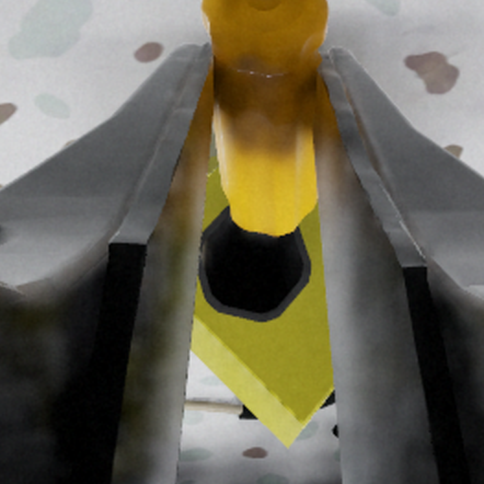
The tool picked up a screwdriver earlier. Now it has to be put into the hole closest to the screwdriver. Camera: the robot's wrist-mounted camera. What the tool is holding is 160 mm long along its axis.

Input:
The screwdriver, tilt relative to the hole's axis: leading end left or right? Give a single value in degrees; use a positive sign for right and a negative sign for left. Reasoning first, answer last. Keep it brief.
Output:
Leading end at [270, 193]
50 mm back along its center line: [267, 62]
If it were straight, that would be at [289, 83]
The difference has a component of 22.7 px left
At about 6.85 px/mm, that's 22.7 / 6.85 = 3.3 mm
Its back end leans asin(3.3 / 50) = 4° that way, so its leading end points right
Final answer: 4
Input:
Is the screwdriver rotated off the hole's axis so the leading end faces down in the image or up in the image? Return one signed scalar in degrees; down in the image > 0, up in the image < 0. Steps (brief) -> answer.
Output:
Leading end at [270, 193]
50 mm back along its center line: [267, 62]
If it were straight, that would be at [289, 83]
The difference has a component of 21.3 px up in the image
At about 6.3 px/mm, that's 21.3 / 6.3 = 3.4 mm
Its back end leans asin(3.4 / 50) = 4° that way, so its leading end points down in the image
Final answer: 4
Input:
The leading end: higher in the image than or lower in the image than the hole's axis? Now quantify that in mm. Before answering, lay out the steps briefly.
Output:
Leading end at [270, 193], hole at [252, 260]
Gap along the axis ≈ 33.9 mm
Pushed straight in, it lands at [261, 243]
Its miss has a component of 16.8 px up in the image
Scale that way ≈ 4.72 px/mm
Offset = 16.8 / 4.72 = 3.6 mm
Final answer: 3.6 mm higher
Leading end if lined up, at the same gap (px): [259, 212]
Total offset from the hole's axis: 4.1 mm
